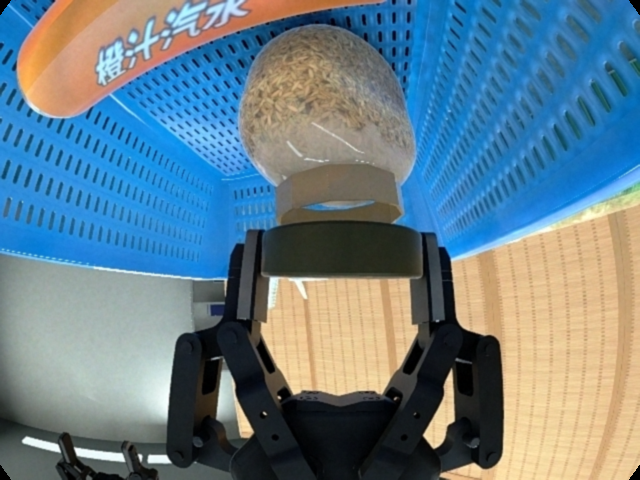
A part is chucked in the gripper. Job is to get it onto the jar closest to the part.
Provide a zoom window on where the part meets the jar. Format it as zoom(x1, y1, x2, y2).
zoom(200, 100, 480, 380)
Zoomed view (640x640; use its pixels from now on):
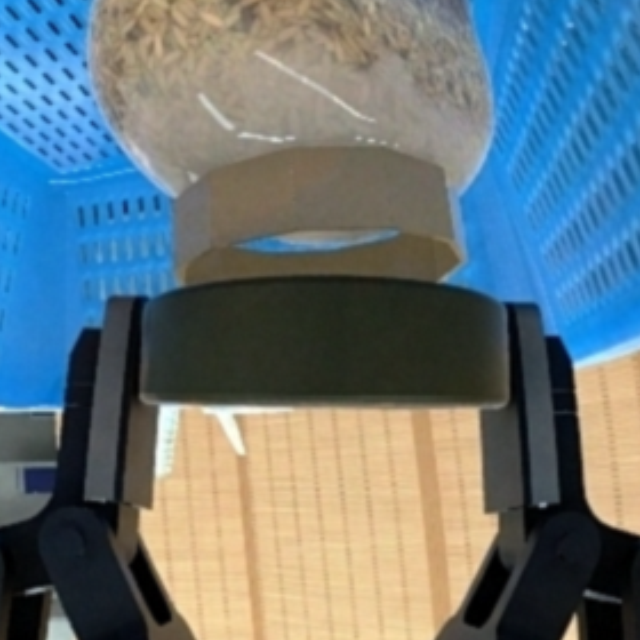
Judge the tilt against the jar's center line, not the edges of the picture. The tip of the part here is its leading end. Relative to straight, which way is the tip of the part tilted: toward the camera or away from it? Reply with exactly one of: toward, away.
toward
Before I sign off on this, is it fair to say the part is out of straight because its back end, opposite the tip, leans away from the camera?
Yes
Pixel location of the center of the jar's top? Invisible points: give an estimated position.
[321, 276]
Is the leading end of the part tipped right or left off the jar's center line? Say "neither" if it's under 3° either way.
Right
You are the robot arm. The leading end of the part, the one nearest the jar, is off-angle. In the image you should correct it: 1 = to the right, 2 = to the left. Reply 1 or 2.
2
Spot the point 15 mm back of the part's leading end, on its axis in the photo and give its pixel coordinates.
[324, 394]
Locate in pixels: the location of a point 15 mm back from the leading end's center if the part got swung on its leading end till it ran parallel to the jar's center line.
[331, 394]
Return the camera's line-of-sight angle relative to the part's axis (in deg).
81°
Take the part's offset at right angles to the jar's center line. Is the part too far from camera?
No
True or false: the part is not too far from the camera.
True
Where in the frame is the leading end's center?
[325, 312]
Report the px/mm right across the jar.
5.0
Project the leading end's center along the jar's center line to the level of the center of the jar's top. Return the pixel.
[321, 264]
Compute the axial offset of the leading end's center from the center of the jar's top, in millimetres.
9 mm
